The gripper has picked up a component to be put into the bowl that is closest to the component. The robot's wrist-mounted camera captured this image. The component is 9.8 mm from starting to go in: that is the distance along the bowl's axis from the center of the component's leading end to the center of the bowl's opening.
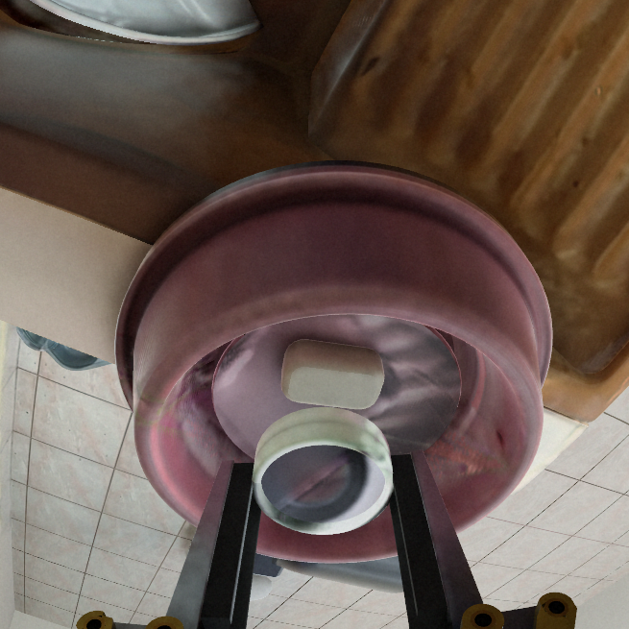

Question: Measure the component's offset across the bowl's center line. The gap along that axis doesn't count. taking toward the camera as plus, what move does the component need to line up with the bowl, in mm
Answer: -19.1 mm
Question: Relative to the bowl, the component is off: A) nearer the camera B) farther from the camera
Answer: A
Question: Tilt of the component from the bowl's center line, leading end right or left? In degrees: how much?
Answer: Right, 1 degree
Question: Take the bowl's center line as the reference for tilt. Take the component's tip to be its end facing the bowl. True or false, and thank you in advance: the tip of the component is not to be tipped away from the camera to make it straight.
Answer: True
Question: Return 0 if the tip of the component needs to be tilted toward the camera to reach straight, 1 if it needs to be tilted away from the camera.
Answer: 0
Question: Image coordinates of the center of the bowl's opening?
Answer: (342, 469)
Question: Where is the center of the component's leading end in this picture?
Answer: (322, 458)
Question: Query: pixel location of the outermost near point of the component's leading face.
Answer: (319, 405)
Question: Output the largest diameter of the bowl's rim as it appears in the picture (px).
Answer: 369 px
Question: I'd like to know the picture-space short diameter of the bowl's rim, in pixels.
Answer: 244 px
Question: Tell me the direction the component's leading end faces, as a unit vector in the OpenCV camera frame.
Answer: [0.00, -0.51, 0.86]
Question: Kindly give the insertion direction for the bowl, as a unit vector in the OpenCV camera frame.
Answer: [-0.02, -0.61, 0.79]
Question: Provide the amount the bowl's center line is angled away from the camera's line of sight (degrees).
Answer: 51 degrees
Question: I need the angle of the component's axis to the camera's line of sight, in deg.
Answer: 43 degrees
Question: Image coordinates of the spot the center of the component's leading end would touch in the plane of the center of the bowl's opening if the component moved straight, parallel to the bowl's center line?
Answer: (322, 438)
